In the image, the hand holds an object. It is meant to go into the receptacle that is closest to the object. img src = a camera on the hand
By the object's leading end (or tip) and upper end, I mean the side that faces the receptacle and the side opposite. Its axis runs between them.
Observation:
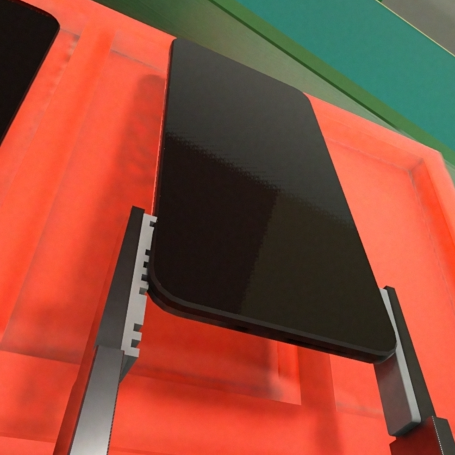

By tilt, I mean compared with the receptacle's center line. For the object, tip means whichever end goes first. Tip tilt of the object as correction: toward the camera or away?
As correction, the tip should be tilted 8.3° away from the camera.
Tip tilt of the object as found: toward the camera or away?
As found, the tip is tilted 8.3° toward the camera.
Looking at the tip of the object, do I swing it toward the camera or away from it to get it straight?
Away
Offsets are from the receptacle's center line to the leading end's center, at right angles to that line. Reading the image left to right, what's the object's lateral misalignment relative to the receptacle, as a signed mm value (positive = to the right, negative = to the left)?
+18.2 mm
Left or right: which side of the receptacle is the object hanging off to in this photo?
right
